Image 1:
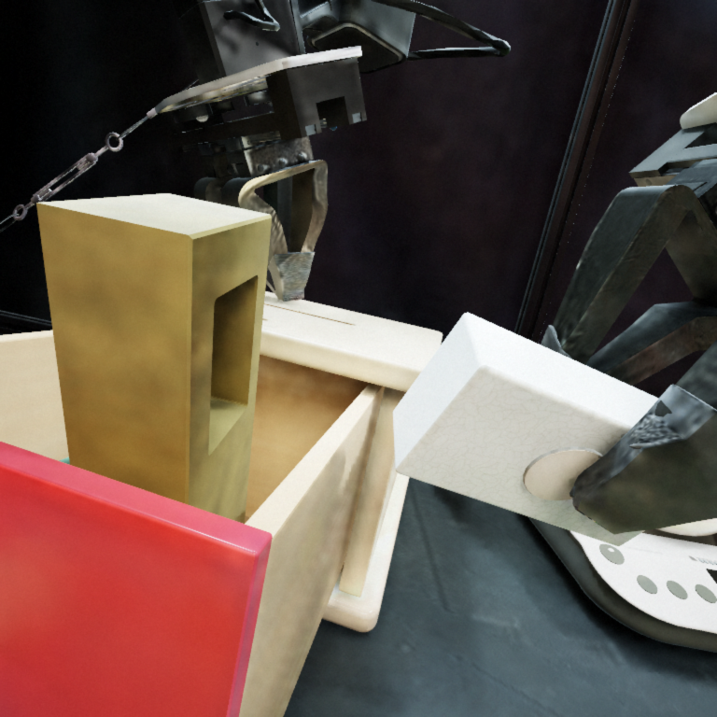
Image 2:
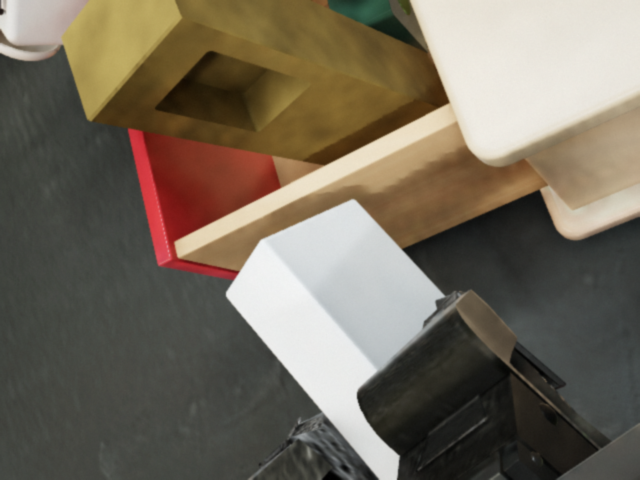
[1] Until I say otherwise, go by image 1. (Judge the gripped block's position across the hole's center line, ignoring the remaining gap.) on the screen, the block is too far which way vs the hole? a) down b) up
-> b

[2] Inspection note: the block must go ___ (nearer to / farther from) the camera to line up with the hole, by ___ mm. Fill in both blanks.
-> Farther from, 1 mm

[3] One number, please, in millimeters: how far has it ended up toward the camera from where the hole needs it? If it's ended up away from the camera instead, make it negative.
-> +1 mm

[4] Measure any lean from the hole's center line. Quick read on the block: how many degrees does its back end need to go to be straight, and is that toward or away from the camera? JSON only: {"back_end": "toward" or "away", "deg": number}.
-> {"back_end": "toward", "deg": 18}

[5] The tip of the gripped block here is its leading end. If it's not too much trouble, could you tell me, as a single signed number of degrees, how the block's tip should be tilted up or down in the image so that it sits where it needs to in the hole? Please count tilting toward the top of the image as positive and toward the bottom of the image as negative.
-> -7°

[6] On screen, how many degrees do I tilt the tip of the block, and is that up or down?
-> 7°, down
